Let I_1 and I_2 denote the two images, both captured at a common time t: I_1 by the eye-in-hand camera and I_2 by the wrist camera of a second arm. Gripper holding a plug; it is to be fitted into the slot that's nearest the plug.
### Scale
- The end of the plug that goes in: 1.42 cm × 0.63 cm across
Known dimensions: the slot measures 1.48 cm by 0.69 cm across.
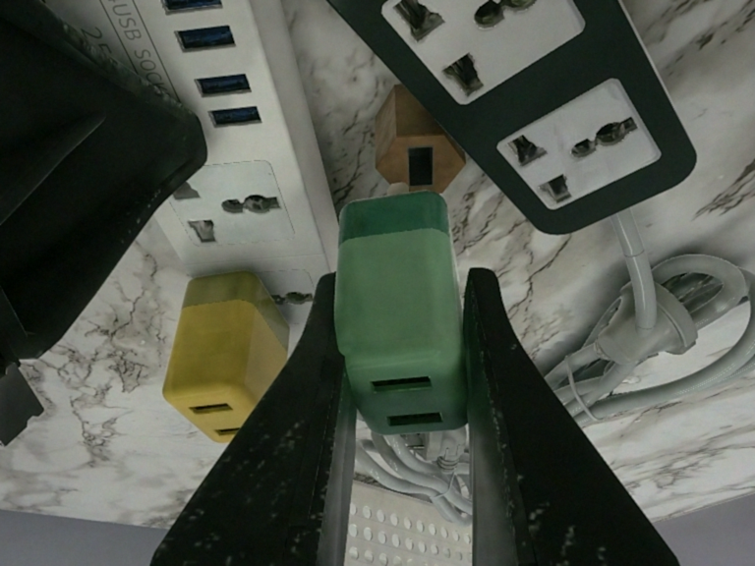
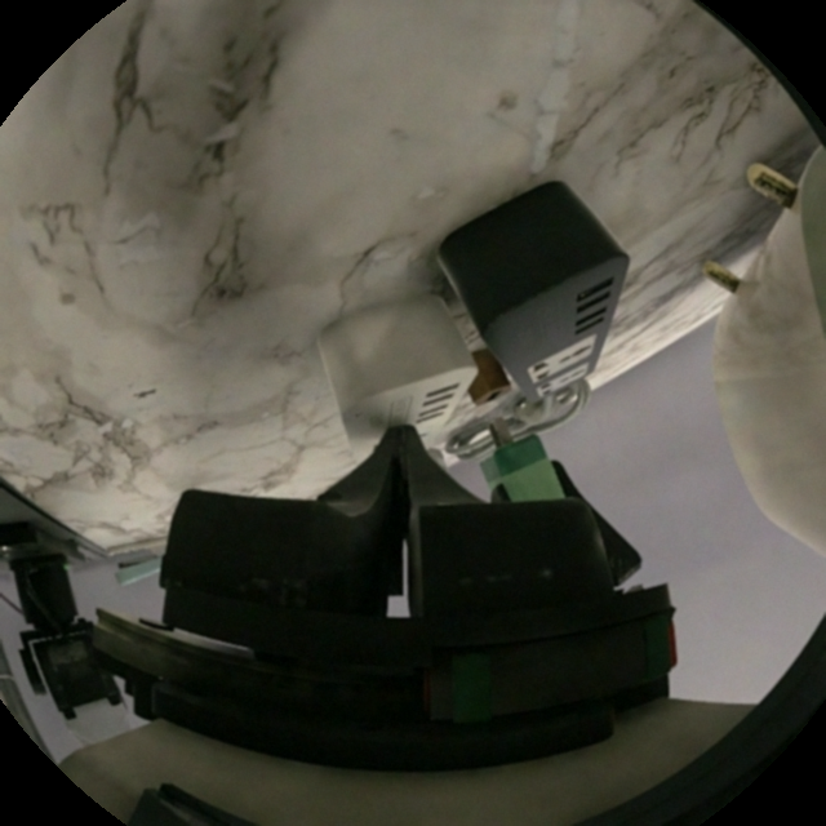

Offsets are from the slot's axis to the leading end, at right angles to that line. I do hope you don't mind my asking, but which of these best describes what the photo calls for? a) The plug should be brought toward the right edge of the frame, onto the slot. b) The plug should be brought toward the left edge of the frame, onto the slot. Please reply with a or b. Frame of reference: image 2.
a
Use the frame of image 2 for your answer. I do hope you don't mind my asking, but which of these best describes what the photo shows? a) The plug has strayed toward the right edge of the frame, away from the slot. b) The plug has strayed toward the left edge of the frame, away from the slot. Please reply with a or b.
b
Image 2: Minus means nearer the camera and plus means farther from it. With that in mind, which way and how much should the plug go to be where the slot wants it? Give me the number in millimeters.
+2.5 mm
